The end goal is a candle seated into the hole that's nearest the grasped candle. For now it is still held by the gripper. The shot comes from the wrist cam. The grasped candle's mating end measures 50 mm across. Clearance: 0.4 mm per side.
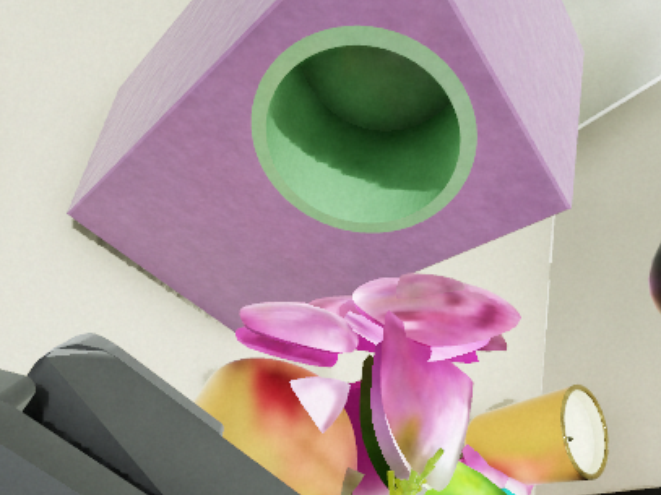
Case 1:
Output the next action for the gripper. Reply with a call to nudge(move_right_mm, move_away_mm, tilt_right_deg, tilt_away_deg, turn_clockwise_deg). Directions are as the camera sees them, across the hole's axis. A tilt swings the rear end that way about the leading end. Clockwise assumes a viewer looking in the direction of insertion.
nudge(2.9, -30.7, 9, 14, 0)
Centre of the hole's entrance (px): (360, 148)
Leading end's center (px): (285, 419)
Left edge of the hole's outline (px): (265, 123)
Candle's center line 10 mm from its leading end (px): (273, 446)
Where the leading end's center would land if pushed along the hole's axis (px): (330, 229)
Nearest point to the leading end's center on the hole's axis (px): (309, 367)
